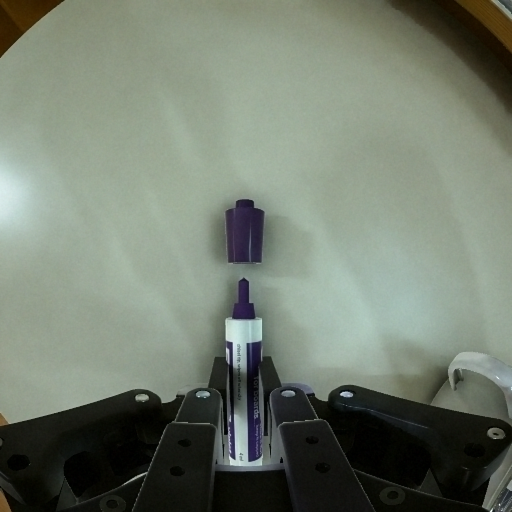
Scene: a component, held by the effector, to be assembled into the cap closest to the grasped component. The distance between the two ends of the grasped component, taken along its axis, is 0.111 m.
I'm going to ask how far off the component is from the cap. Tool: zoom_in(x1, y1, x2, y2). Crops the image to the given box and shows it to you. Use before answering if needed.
zoom_in(170, 220, 290, 340)
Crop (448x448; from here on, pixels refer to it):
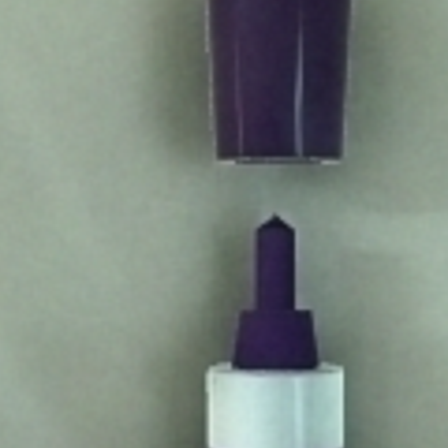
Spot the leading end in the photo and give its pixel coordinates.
[275, 214]
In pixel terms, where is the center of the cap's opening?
[278, 161]
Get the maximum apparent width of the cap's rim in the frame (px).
91 px
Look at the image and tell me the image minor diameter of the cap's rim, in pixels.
4 px
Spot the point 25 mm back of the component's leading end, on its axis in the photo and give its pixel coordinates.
[275, 414]
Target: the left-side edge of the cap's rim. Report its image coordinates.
[233, 161]
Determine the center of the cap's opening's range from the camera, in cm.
11.5 cm
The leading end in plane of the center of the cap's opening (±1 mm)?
No
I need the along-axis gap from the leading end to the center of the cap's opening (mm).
6 mm
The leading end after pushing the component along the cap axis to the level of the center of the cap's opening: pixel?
[275, 162]
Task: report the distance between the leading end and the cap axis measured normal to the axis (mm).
2 mm
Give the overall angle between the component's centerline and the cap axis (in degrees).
4.5 degrees
